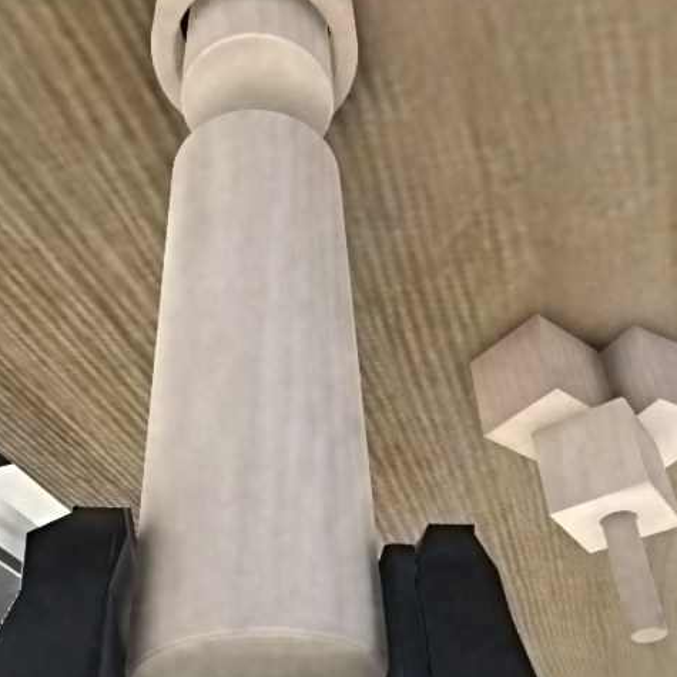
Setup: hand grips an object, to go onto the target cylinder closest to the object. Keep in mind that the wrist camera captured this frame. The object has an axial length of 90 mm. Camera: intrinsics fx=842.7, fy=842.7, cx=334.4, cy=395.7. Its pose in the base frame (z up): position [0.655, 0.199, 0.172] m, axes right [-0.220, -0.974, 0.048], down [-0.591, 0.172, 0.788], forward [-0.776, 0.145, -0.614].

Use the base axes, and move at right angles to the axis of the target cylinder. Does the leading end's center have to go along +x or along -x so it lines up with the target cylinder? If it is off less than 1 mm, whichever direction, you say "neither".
+x
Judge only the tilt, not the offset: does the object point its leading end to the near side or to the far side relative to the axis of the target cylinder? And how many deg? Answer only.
Far side, 1 degree
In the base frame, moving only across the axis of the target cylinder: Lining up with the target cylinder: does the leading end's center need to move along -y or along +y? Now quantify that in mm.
-y, 0.9 mm
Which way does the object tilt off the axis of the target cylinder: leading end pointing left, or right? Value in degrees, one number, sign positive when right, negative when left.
0
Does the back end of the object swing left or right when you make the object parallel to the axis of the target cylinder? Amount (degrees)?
0 degrees
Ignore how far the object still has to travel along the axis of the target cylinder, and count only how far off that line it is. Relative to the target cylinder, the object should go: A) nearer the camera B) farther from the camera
A
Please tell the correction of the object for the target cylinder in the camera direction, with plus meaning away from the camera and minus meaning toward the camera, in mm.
-3.2 mm
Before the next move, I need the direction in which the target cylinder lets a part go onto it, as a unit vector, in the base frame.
[0.00, 0.00, -1.00]
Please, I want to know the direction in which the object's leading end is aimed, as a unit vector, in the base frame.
[-0.01, 0.01, -1.00]
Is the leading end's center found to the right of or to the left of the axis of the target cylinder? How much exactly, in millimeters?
Right, 0.1 mm
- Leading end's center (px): [256, 182]
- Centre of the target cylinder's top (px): [257, 107]
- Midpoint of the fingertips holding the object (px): [257, 541]
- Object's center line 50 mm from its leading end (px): [256, 402]
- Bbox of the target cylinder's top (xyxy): [179, 34, 333, 170]
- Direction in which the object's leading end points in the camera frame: [-0.06, -0.78, 0.62]
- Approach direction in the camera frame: [-0.05, -0.79, 0.61]
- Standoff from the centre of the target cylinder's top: 18.3 mm
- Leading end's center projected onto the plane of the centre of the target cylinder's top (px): [257, 122]
